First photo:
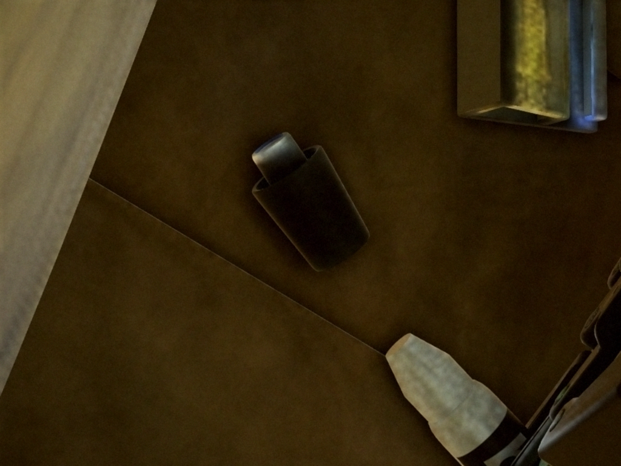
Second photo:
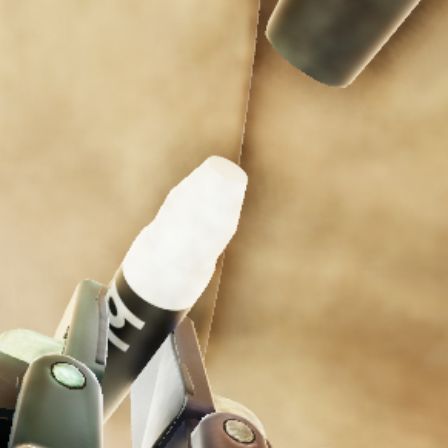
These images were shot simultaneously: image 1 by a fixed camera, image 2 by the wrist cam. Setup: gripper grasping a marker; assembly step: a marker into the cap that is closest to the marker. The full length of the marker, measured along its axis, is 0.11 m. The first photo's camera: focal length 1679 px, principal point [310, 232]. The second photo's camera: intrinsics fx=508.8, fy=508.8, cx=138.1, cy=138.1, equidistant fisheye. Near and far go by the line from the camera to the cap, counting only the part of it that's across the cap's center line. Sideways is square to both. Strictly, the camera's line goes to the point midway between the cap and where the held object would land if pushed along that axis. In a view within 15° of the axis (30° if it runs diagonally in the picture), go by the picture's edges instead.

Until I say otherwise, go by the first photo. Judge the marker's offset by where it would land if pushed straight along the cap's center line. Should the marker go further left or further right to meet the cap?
right

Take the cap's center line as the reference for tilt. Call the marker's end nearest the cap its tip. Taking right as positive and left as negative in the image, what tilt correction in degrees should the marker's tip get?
9°

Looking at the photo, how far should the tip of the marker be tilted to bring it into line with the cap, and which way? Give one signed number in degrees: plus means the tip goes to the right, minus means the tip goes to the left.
9°

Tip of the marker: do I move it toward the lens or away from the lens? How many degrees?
Toward the lens, 5°

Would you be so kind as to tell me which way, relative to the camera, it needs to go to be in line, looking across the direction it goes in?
Toward the camera

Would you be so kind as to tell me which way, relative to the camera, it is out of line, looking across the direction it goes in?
Away from the camera

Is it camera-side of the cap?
No.
